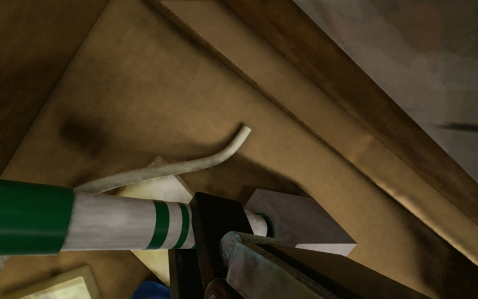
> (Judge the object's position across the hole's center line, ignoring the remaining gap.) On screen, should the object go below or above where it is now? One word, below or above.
below

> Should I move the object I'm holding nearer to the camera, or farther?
I should move it farther.

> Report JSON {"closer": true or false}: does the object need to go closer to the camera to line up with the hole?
{"closer": false}

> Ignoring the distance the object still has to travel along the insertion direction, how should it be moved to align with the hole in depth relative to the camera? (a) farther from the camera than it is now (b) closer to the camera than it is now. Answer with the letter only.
a
